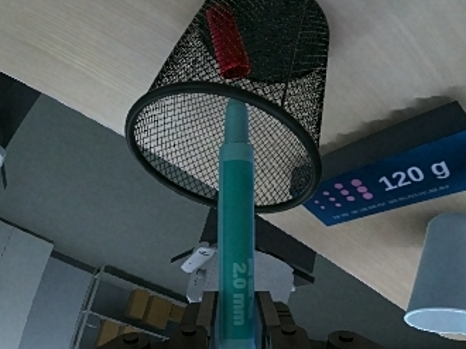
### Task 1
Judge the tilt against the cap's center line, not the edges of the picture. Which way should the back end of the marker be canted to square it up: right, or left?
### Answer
It should be canted right.
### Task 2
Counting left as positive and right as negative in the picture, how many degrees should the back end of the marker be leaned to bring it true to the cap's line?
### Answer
-13°
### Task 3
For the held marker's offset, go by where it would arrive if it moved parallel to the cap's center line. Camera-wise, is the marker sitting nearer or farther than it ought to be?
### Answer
nearer
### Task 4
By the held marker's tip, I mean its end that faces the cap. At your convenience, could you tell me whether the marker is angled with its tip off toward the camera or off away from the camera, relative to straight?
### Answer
Away
